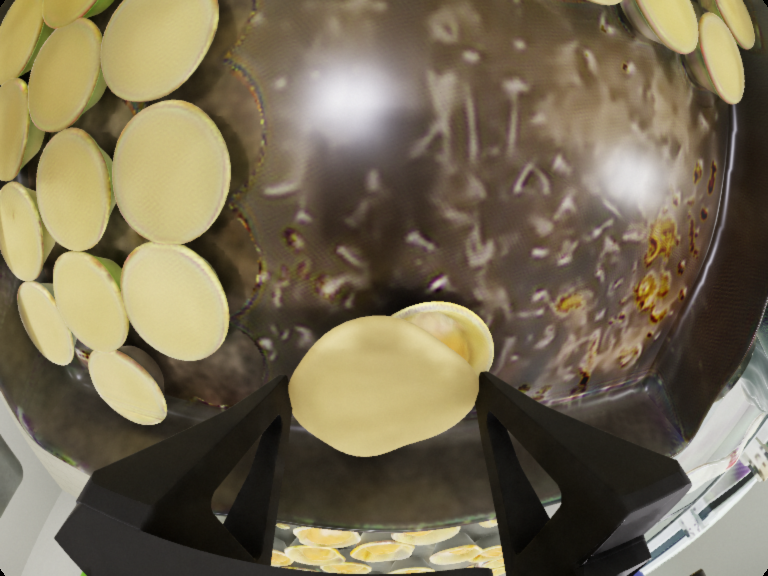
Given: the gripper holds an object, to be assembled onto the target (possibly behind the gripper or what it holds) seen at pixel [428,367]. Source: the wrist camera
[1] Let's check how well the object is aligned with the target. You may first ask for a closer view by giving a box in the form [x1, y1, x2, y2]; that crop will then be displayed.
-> [130, 196, 510, 576]
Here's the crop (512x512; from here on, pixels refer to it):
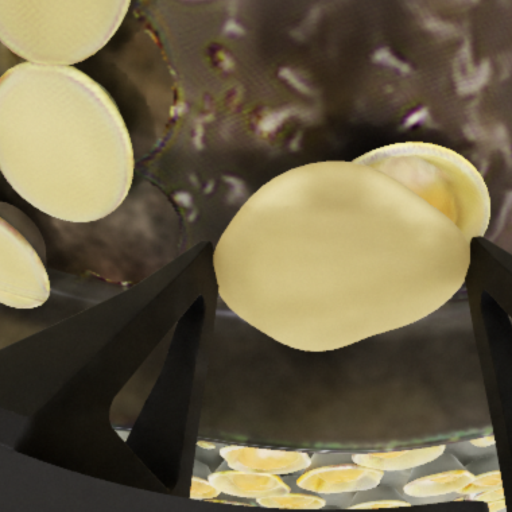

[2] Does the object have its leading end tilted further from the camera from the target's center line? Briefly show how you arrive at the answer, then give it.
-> If it were straight, the object would be seen about 42° from end-on
It's seen about 53° from end-on
Its rear end leans 53 - 42 = 11° further from the camera, so its leading end points nearer to the camera
Answer: no

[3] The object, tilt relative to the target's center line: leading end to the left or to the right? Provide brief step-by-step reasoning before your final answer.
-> Leading end at (342, 259)
10 mm back along its center line: (343, 290)
If it were straight, that would be at (345, 285)
The difference has a component of 3.4 px to the left
At about 4.01 px/mm, that's 3.4 / 4.01 = 0.8 mm
Its rear end leans asin(0.8 / 10) = 5° that way, so its leading end points to the right
Answer: right
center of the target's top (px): (402, 230)
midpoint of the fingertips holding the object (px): (342, 260)
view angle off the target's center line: 40°
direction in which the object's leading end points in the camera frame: [-0.01, -0.58, 0.82]
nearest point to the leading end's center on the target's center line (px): (409, 254)
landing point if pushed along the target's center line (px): (340, 235)
